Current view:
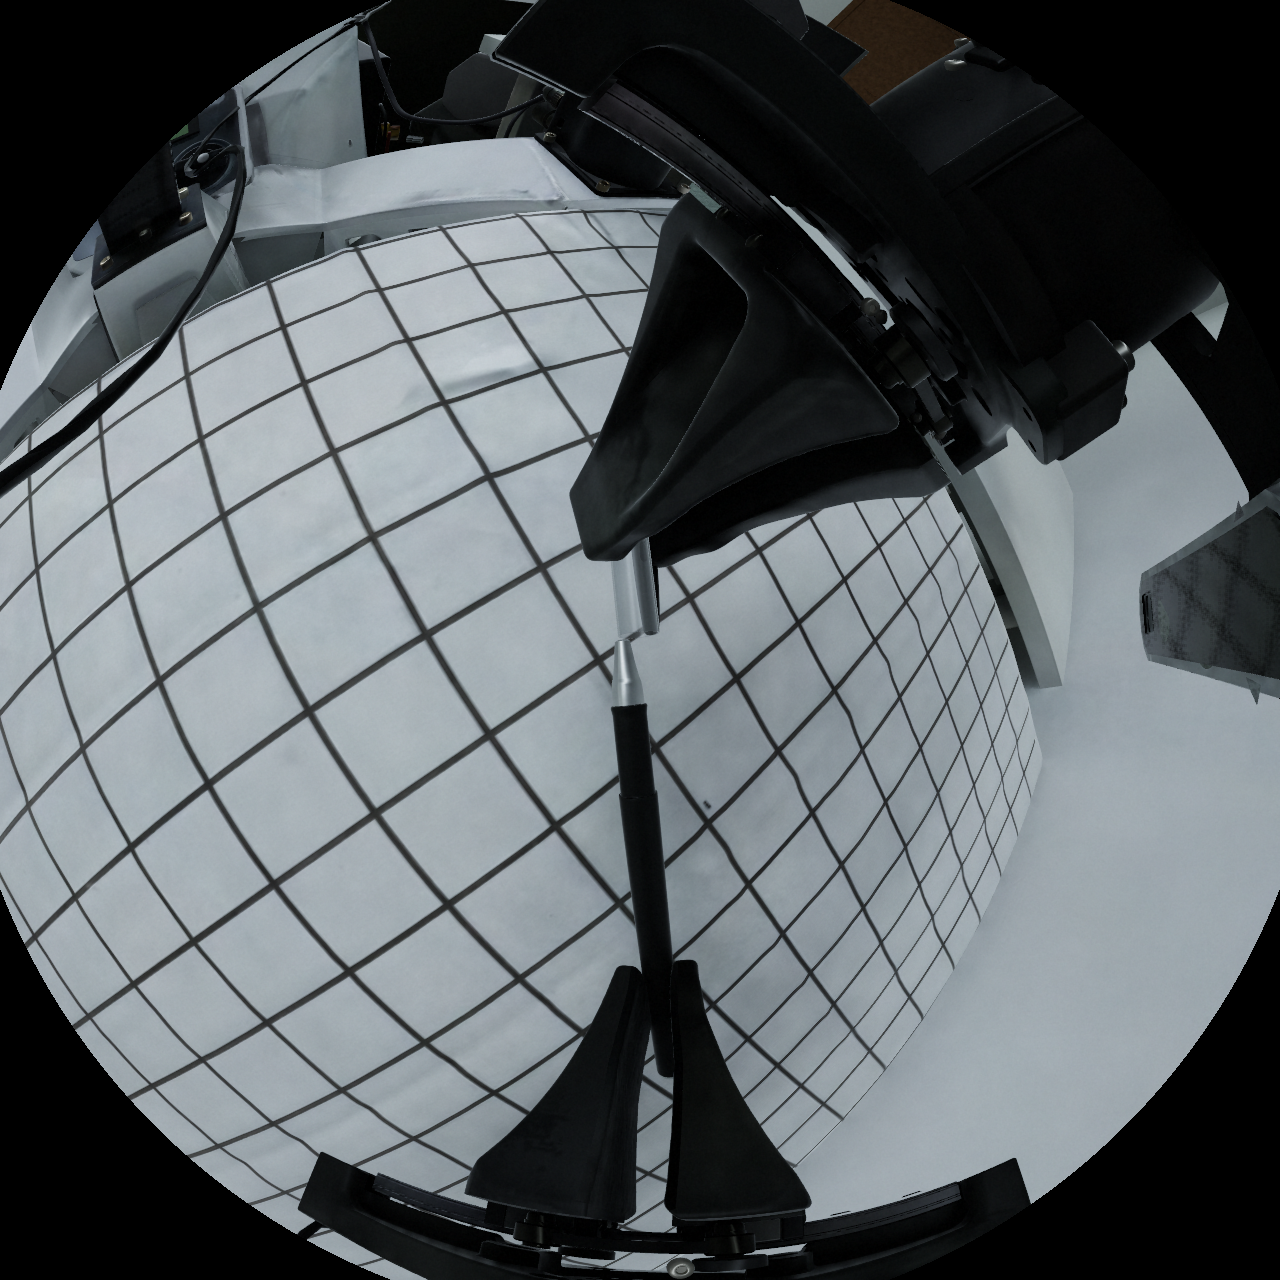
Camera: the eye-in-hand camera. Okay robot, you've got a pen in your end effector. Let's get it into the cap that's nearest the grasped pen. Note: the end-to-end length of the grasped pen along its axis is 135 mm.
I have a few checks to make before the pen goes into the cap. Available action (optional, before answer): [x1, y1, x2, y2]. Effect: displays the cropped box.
[530, 610, 700, 780]
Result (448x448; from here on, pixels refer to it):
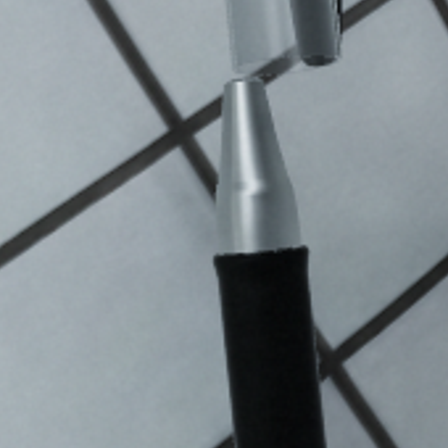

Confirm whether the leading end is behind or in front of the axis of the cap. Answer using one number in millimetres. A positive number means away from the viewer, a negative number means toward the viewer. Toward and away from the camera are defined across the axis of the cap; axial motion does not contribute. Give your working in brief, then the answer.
Leading end at (243, 79), cap at (287, 65)
Gap along the axis ≈ 0.5 mm
Pushed straight in, it lands at (242, 74)
Its miss has a component of 3.8 px away from the viewer
Scale that way ≈ 1.64 px/mm
Offset = 3.8 / 1.64 = 2.3 mm
=> 2.3

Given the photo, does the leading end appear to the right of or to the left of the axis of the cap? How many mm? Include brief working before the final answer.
Leading end at (243, 79), cap at (287, 65)
Gap along the axis ≈ 0.5 mm
Pushed straight in, it lands at (242, 74)
Its miss has a component of 45.6 px to the left
Scale that way ≈ 11.35 px/mm
Offset = 45.6 / 11.35 = 4.0 mm
=> Left, 4.0 mm

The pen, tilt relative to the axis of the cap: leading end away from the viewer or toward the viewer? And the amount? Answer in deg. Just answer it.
Toward, 4°

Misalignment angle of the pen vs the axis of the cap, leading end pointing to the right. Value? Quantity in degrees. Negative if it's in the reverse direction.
0

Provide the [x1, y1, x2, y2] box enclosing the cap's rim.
[235, 55, 338, 74]

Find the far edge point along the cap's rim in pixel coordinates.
(287, 72)

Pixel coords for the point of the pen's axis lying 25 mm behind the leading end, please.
(271, 357)

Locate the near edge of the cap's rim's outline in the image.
(287, 57)

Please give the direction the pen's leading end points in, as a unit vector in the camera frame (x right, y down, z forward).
[-0.10, -0.99, 0.06]

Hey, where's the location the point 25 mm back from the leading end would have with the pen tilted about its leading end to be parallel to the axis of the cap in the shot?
(273, 359)
